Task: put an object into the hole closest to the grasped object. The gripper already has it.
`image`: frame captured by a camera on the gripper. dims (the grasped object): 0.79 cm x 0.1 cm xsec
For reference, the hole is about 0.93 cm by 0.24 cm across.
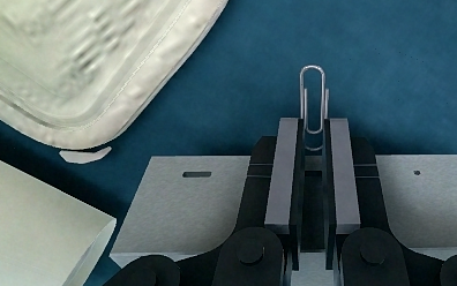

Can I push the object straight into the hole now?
No. Tilt the object's back end 8 degrees closer to the camera, pivoting on its leading end. Move the object 1.7 mm left and 1.6 mm closer to the camera. Then slide it straight in.
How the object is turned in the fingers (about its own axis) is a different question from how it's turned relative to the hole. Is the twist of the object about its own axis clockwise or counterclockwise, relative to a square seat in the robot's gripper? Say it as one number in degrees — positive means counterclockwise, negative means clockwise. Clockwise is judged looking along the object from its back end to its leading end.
0
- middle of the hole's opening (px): (308, 173)
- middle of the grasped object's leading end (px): (313, 150)
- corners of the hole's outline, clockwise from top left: (294, 170), (322, 170), (322, 176), (294, 176)
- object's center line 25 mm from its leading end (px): (314, 77)
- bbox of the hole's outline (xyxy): [294, 170, 322, 176]
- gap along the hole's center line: 9.5 mm
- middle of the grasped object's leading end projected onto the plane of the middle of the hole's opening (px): (313, 169)
